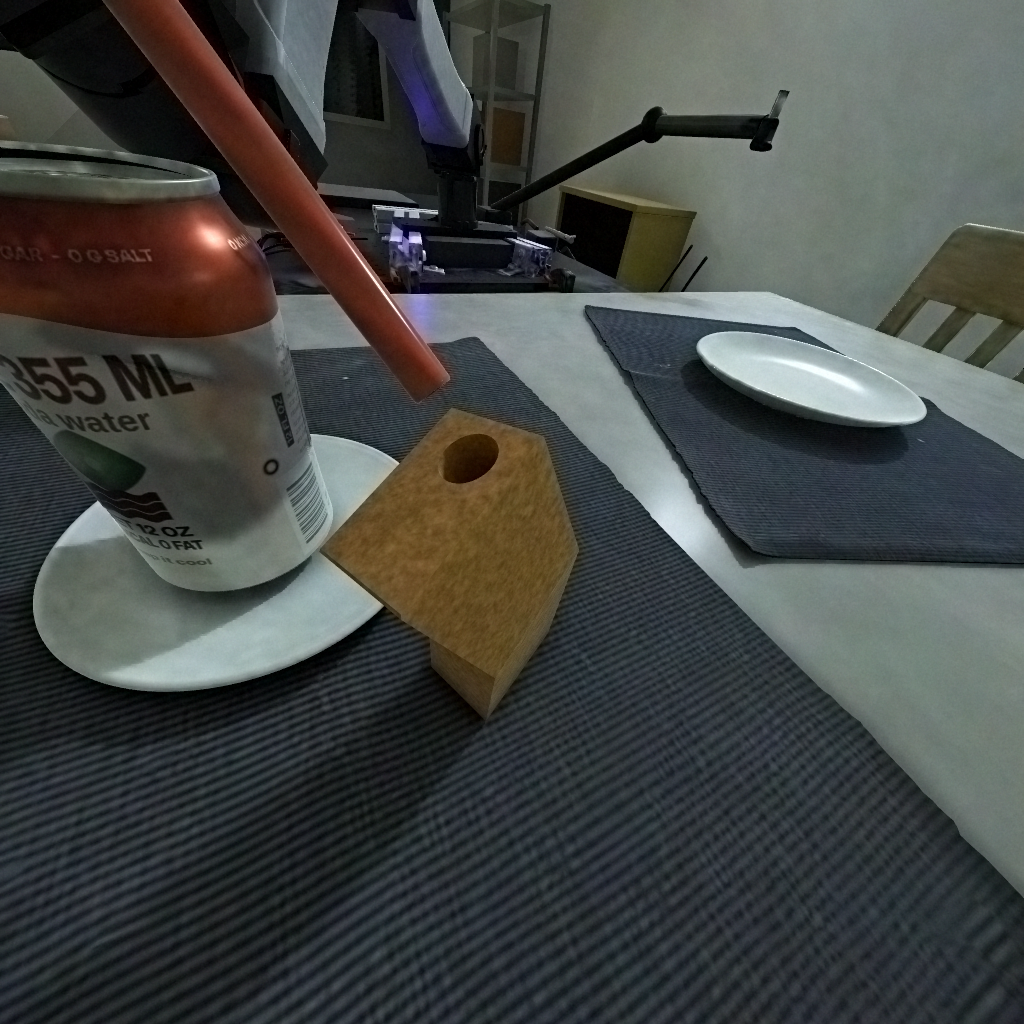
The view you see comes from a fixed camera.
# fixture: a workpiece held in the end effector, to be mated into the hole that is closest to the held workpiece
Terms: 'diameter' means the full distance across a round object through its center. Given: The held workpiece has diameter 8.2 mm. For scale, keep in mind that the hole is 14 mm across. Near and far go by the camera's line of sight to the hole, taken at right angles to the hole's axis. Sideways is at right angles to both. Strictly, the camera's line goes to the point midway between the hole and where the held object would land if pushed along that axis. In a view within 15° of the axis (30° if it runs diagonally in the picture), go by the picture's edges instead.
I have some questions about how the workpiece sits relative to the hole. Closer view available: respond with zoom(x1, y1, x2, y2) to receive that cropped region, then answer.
zoom(320, 250, 580, 510)
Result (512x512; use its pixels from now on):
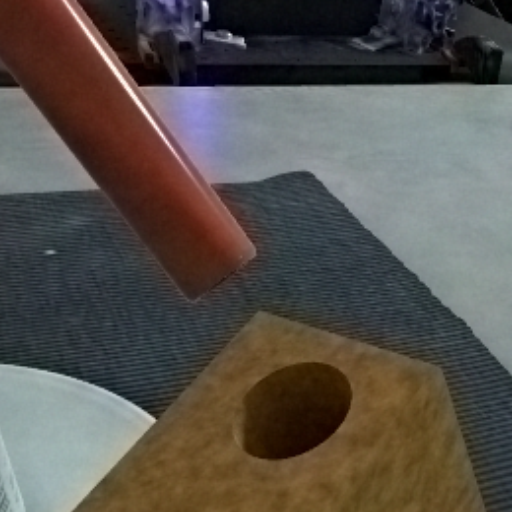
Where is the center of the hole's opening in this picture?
[291, 408]
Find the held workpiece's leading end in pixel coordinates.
[224, 279]
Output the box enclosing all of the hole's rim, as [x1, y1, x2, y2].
[232, 361, 351, 459]
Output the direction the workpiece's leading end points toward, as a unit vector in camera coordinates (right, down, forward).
[0.57, 0.75, 0.32]
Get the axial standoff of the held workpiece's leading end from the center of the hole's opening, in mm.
15.8 mm
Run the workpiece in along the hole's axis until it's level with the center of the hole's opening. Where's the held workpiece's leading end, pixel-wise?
[287, 390]
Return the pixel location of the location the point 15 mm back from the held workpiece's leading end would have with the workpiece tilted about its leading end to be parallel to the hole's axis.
[140, 129]
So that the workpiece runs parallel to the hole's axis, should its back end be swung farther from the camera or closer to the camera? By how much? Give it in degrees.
Closer, 33°
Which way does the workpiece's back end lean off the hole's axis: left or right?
Left
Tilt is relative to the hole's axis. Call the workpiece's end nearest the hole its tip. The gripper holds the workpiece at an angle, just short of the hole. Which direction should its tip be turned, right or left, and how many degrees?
Left, 8 degrees
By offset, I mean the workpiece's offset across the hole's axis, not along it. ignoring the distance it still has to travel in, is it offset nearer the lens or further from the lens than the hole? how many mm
further from the lens, 3.0 mm
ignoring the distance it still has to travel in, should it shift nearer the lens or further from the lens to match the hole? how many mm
nearer the lens, 3.0 mm
